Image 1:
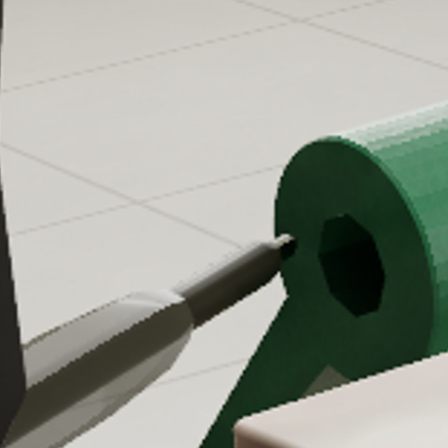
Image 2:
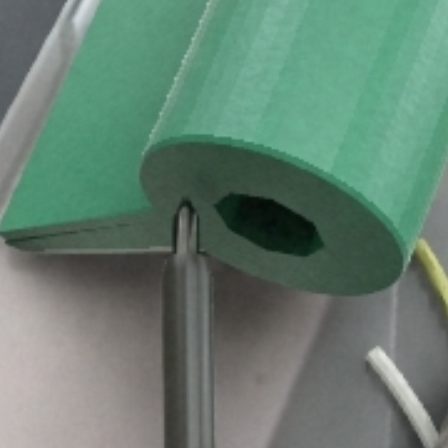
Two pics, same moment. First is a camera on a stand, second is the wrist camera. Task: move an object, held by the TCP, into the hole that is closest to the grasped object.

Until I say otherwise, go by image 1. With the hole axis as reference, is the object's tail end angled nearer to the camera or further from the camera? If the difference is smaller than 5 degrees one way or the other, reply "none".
Nearer
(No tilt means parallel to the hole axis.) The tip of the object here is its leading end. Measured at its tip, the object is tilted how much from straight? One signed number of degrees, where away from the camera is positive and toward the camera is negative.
+20.8°
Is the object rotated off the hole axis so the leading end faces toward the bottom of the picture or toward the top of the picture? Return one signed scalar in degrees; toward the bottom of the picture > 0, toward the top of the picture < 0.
-8.4
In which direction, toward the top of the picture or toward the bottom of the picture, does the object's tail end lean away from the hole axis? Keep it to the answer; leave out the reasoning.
Down
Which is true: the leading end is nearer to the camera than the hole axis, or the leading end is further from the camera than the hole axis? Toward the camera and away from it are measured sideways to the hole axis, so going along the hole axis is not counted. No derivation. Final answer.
Further
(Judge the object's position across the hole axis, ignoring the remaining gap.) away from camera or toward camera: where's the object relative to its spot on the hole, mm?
away from camera, 8.5 mm
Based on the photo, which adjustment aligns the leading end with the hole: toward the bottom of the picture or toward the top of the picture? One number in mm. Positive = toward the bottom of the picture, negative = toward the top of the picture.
+5.1
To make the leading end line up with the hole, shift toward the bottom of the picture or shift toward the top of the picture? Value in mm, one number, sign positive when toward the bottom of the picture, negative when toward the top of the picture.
+5.1
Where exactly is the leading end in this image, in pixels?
(298, 238)
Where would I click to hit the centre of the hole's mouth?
(351, 265)
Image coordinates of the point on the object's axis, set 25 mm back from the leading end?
(191, 303)
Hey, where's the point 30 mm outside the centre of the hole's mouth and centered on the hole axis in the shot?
(148, 330)
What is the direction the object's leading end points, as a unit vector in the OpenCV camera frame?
[0.55, -0.29, 0.78]
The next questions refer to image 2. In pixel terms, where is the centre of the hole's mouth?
(269, 226)
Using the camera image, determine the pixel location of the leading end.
(185, 192)
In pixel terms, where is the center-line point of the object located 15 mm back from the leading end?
(187, 322)
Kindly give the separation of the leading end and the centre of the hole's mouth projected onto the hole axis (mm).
0.4
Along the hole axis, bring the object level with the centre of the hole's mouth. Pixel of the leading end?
(186, 189)
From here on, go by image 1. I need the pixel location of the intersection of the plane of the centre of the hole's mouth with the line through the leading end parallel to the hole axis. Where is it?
(300, 237)
